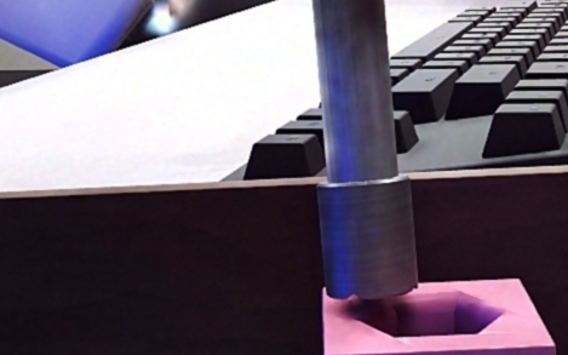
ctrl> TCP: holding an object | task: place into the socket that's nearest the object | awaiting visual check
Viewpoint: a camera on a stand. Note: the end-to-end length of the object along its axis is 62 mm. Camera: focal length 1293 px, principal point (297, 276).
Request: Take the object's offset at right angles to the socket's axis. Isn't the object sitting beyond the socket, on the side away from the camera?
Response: Yes

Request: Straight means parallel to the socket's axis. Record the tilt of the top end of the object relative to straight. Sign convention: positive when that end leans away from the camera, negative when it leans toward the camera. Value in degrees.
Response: 8°

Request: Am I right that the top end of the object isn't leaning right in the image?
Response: Yes

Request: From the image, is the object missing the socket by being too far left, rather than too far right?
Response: Yes
